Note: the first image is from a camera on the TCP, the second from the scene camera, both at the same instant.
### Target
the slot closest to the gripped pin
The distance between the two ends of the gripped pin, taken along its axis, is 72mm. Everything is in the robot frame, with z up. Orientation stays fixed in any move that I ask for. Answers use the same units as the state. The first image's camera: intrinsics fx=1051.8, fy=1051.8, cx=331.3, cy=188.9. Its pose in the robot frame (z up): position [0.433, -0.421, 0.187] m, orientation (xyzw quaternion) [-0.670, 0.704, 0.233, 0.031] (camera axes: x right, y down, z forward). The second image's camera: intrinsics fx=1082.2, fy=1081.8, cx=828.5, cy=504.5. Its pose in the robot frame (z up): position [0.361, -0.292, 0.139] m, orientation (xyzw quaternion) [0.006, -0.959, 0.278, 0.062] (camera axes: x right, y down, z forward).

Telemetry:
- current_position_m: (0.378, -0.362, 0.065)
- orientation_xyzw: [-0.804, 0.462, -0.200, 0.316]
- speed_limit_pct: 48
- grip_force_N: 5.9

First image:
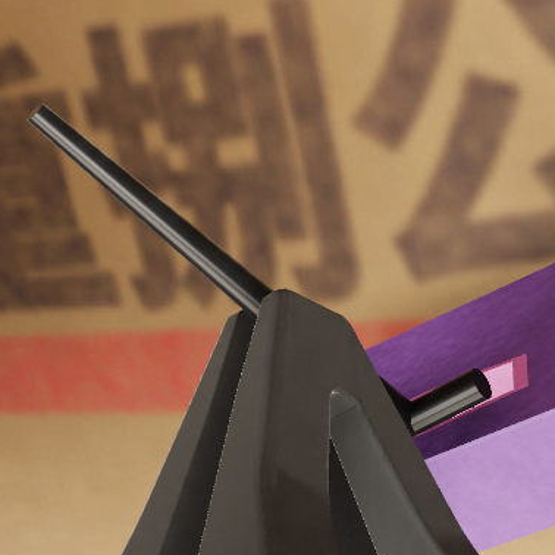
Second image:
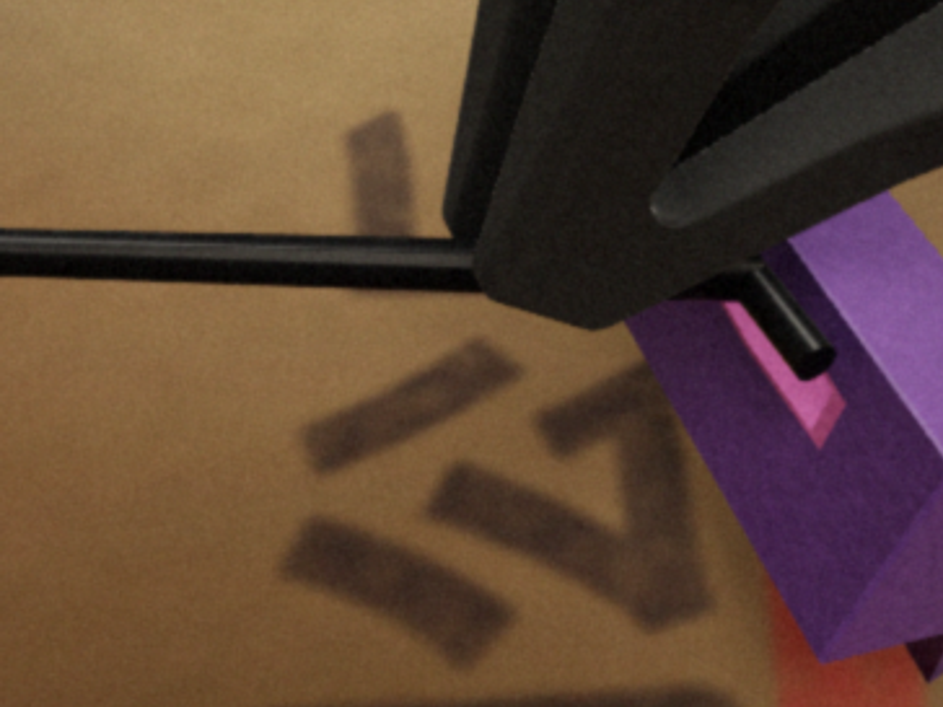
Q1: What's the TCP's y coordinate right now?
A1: -0.362 m

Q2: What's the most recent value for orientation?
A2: [-0.804, 0.462, -0.200, 0.316]

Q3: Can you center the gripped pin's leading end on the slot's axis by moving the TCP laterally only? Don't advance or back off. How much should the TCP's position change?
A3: (0.002, 0.001, -0.006)

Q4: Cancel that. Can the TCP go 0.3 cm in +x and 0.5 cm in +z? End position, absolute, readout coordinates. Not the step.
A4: (0.381, -0.362, 0.070)
